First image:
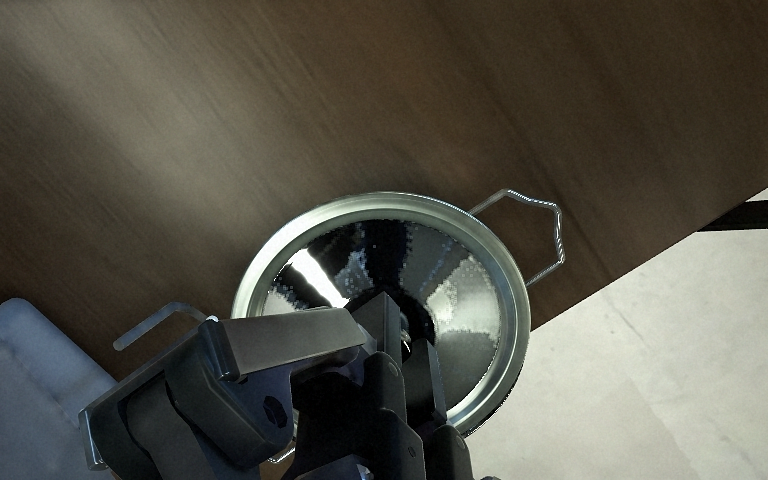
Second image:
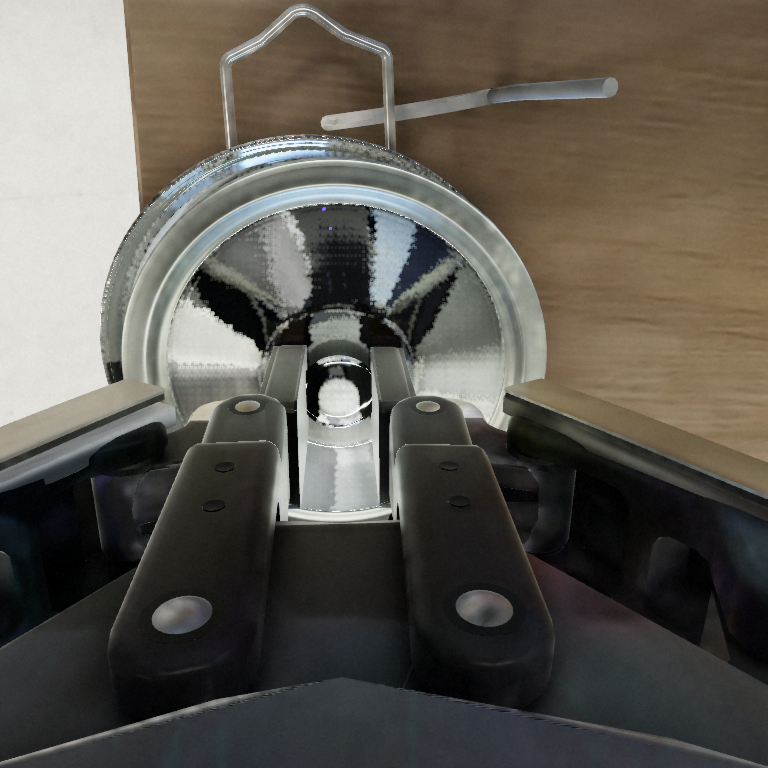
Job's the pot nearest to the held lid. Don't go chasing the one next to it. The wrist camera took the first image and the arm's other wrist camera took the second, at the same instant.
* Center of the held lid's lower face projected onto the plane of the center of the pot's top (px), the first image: [381, 330]
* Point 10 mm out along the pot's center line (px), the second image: [315, 374]
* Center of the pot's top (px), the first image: [382, 346]
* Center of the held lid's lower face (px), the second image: [338, 372]
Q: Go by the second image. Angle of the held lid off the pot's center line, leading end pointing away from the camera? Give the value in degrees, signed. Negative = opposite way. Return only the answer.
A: -1
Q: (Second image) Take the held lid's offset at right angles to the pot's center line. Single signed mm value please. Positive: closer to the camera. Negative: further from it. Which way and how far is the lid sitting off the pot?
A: -3.5
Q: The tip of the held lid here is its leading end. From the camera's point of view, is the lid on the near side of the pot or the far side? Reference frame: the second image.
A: The far side.
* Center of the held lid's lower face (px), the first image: [382, 331]
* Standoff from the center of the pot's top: 0.08 cm
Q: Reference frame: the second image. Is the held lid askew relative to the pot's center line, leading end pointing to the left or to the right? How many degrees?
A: 0°
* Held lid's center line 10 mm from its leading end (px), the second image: [338, 391]
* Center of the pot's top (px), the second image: [316, 357]
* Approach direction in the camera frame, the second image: [-0.06, -0.41, 0.91]
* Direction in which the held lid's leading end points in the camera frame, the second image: [-0.06, -0.42, 0.90]
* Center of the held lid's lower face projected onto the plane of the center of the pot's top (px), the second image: [338, 371]
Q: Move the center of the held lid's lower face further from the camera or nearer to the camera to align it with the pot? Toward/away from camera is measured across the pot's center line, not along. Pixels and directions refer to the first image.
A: Further
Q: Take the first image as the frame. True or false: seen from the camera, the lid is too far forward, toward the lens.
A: True
